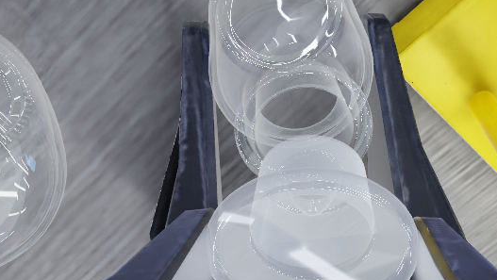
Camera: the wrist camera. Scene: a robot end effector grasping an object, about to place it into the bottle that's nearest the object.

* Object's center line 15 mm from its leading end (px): (312, 230)

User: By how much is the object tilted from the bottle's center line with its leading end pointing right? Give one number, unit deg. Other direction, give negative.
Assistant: 8

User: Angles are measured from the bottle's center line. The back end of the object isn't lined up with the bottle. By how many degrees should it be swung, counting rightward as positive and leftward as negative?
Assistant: +8°
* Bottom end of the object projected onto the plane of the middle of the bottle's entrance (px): (297, 106)
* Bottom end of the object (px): (312, 176)

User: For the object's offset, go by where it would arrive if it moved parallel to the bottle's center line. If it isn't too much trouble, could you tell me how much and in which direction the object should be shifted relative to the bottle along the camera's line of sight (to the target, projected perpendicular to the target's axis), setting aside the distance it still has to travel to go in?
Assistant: 7 mm away from the camera

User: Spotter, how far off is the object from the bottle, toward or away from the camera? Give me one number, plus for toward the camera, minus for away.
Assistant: +7 mm

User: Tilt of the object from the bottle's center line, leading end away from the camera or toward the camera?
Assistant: Toward

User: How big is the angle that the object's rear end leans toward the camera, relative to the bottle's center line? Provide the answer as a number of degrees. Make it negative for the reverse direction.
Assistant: -7
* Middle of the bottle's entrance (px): (304, 133)
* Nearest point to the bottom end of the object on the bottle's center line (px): (319, 205)
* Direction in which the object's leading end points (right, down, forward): [-0.01, -0.68, 0.74]
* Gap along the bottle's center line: 30 mm
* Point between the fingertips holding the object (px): (311, 204)
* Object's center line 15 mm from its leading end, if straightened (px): (321, 221)
